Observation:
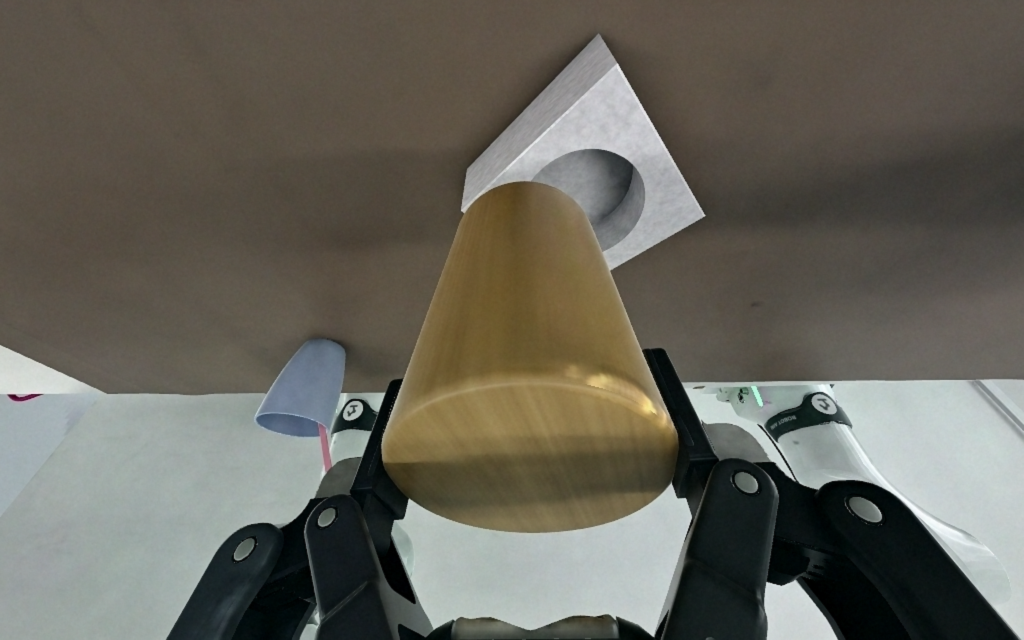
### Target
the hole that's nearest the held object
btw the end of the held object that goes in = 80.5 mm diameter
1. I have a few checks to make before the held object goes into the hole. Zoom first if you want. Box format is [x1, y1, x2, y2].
[190, 0, 800, 610]
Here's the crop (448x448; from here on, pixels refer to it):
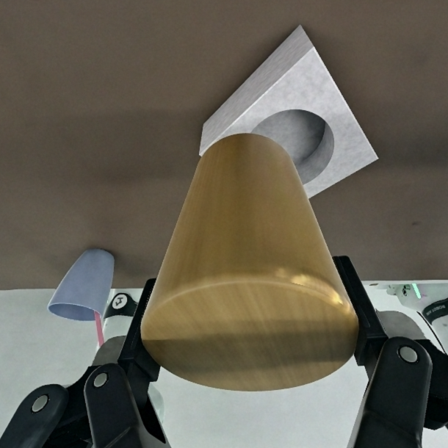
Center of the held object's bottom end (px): (245, 185)
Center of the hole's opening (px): (287, 155)
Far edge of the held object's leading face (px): (254, 225)
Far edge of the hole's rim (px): (289, 188)
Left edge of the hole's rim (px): (243, 163)
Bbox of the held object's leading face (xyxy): [195, 132, 296, 226]
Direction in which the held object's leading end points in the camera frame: [0.02, -0.63, 0.78]
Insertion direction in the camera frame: [-0.01, -0.79, 0.61]
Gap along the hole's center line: 54 mm
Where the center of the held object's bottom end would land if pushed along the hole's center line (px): (243, 146)
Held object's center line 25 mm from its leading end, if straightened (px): (246, 208)
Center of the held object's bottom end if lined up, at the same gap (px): (296, 193)
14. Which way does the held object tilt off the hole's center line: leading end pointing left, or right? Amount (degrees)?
Left, 1°
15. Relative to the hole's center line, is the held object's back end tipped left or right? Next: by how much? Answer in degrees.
Right, 1°
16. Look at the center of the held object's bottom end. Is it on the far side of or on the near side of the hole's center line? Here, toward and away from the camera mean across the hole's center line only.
Near side
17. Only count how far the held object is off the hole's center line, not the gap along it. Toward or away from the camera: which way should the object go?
Away from the camera
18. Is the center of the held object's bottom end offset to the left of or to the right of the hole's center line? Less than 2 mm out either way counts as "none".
Left
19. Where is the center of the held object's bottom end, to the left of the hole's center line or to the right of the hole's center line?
Left
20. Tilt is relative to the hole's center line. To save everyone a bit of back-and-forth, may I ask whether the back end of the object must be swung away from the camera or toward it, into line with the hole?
Away
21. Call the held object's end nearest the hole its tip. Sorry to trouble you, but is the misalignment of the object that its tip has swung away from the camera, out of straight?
Yes
